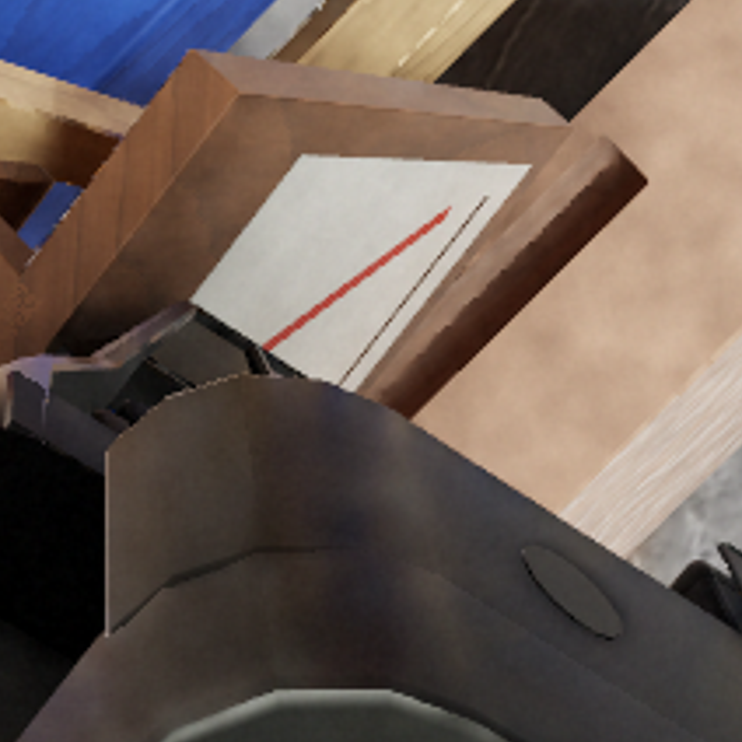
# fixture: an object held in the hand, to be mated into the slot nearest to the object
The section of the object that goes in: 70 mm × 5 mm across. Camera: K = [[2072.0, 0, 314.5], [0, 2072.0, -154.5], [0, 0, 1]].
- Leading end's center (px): (355, 370)
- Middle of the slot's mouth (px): (390, 393)
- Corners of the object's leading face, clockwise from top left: (537, 99), (573, 130), (177, 633), (146, 599)
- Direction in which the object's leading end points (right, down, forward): [0.38, 0.15, 0.91]
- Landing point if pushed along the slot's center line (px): (374, 372)
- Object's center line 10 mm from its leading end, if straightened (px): (319, 366)
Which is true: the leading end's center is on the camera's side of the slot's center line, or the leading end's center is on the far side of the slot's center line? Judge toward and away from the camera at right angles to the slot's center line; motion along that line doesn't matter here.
Far side
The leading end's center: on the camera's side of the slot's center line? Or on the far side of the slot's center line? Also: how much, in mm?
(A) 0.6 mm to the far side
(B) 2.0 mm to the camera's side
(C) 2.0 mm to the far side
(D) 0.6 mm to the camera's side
C
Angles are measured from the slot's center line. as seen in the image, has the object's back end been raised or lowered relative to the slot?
it's been lowered.
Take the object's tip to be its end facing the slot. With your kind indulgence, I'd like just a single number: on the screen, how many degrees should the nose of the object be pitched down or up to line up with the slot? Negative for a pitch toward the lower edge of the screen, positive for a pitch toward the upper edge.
-6°
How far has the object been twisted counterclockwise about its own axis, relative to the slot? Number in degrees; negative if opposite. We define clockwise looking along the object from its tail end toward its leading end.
6
